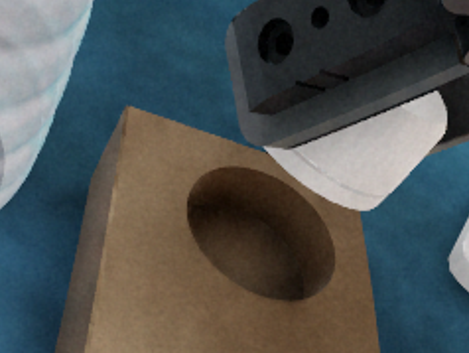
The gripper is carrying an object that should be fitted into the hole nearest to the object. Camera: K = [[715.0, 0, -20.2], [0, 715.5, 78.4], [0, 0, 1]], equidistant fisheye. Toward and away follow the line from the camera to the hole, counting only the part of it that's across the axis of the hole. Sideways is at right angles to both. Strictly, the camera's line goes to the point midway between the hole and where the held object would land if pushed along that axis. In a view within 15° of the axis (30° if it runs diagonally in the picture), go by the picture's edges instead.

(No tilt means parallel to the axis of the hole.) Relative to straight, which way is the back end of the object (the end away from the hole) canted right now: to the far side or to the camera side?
Far side
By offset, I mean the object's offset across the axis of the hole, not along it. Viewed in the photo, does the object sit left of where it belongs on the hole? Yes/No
Yes
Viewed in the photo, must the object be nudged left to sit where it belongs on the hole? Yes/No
No
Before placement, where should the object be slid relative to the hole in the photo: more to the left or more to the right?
It should be slid more to the right.
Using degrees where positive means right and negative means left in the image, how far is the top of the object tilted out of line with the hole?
6.3°
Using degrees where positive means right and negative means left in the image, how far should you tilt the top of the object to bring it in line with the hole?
-6.3°
